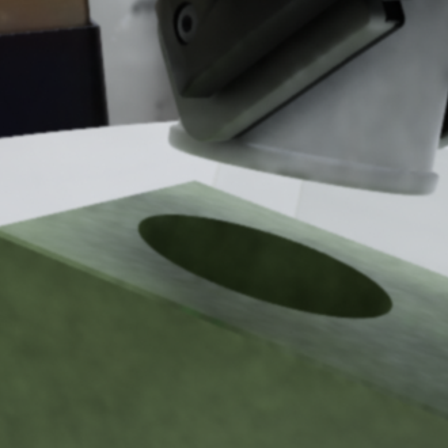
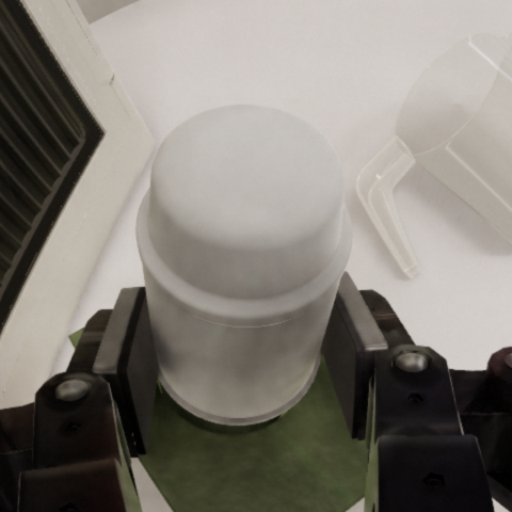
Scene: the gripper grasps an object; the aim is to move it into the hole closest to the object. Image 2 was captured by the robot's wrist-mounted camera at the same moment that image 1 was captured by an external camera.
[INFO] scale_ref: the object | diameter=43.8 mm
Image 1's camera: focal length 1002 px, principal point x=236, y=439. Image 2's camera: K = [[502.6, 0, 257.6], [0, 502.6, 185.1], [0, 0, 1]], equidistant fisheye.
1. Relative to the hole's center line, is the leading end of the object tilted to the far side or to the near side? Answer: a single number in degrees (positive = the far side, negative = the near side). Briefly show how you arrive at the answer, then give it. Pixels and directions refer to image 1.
If it were straight, the object would be seen about 81° from end-on
It's seen about 86° from end-on
Its rear end leans 86 - 81 = 5° to the far side, so its leading end points to the near side
So: -5

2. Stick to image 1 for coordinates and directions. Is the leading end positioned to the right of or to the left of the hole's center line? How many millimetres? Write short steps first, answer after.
Leading end at x=299, y=172, hole at x=266, y=262
Gap along the axis ≈ 15.9 mm
Pushed straight in, it lands at x=270, y=263
Its miss has a component of 3.8 px right
Scale that way ≈ 5.93 px/mm
Offset = 3.8 / 5.93 = 0.6 mm
So: right, 0.6 mm

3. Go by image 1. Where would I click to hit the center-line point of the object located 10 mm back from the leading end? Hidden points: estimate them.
x=313, y=108

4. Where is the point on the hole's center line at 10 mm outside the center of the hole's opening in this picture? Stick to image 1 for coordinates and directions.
x=285, y=205

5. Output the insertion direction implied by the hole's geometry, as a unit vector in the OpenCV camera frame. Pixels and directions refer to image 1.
[-0.29, 0.87, 0.41]

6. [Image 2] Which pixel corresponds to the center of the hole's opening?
x=230, y=359

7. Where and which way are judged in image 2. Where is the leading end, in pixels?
x=235, y=346

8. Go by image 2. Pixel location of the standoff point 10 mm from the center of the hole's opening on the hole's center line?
x=232, y=350

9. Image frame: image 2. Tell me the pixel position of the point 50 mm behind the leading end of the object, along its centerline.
x=247, y=235

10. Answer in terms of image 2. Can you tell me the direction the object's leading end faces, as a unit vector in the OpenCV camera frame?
[-0.08, 0.66, 0.75]

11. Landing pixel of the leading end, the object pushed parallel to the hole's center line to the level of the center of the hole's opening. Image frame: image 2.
x=232, y=360
